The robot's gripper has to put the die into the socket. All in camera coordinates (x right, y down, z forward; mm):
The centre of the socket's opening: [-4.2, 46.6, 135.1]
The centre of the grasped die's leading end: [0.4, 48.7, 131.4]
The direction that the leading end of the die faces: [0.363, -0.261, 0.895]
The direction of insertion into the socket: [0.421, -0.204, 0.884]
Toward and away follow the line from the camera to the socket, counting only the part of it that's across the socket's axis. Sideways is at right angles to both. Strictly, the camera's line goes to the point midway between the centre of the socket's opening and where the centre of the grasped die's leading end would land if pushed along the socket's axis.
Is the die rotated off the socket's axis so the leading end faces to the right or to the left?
left

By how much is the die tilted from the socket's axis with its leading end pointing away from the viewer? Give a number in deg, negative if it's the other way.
0

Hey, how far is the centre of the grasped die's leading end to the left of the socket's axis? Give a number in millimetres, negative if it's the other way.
-5.5
